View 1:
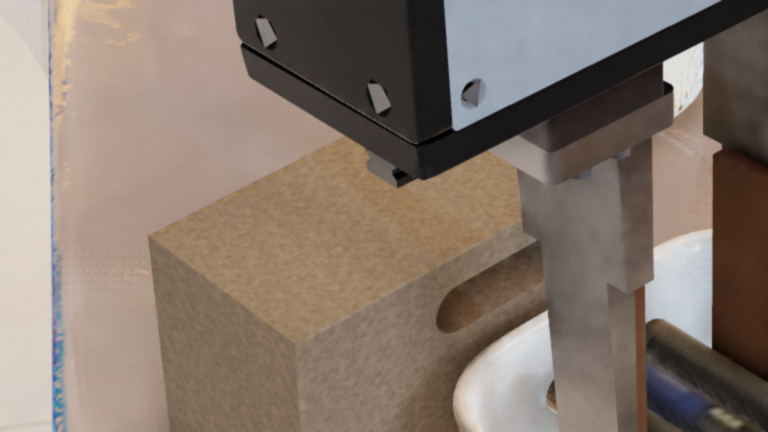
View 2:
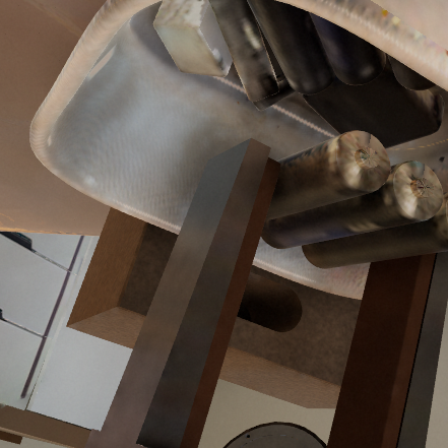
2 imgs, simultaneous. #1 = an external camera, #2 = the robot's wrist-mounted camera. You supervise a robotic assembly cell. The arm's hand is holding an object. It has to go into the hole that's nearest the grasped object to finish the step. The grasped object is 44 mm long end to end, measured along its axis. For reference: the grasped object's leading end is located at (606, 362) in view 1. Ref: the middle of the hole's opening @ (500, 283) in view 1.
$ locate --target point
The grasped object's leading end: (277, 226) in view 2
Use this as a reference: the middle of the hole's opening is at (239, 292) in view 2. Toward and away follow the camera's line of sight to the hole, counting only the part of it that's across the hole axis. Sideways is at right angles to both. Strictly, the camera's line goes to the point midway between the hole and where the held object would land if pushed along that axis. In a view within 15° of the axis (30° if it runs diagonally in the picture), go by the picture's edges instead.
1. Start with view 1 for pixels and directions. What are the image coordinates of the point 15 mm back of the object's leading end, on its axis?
(662, 398)

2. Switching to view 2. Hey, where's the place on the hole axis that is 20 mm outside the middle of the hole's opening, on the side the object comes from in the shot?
(282, 279)

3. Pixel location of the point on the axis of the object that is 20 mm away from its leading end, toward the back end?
(333, 211)

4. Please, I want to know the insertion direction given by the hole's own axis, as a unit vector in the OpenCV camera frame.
[-0.50, 0.24, 0.83]

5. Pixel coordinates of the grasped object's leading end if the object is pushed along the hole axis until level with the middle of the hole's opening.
(228, 247)

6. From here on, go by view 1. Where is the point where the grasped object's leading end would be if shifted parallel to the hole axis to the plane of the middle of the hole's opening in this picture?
(521, 307)

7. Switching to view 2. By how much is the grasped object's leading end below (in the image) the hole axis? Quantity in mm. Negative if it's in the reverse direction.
-10.3

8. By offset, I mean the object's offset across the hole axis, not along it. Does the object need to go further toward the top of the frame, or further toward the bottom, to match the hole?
Further toward the bottom

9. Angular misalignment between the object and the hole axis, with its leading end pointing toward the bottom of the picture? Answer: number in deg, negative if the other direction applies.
-5

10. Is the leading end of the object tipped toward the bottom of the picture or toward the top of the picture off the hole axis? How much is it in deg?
5 deg up
